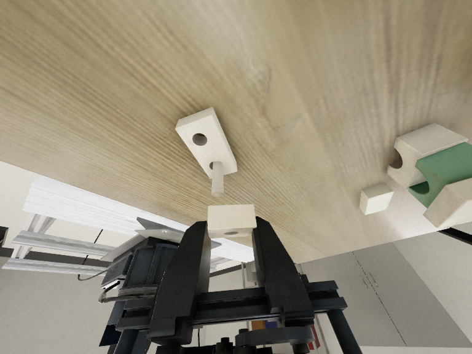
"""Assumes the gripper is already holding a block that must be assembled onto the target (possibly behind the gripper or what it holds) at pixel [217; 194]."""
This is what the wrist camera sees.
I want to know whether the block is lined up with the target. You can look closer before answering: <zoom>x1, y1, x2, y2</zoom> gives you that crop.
<zoom>170, 160, 270, 260</zoom>
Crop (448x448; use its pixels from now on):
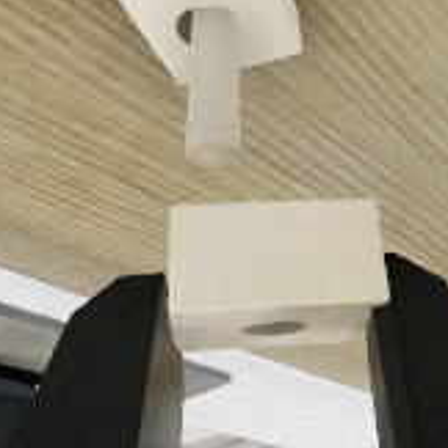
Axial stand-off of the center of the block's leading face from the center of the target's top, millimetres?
13 mm
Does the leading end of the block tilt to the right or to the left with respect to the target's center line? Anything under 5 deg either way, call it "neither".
neither
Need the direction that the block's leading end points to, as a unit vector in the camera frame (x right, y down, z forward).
[-0.08, -0.85, 0.53]
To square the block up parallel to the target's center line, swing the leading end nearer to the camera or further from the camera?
further
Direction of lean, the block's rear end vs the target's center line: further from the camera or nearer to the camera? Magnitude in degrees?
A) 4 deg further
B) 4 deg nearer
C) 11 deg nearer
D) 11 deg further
D
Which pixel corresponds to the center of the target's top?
[213, 154]
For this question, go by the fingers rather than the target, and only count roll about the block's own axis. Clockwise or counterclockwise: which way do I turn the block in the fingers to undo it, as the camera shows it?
counterclockwise
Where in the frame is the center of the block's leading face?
[267, 232]
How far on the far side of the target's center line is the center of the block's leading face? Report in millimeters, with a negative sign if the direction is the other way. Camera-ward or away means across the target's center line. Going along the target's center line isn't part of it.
3
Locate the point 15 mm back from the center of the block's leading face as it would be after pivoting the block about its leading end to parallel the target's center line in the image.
[272, 323]
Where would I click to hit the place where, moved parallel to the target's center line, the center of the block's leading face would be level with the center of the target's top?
[264, 164]
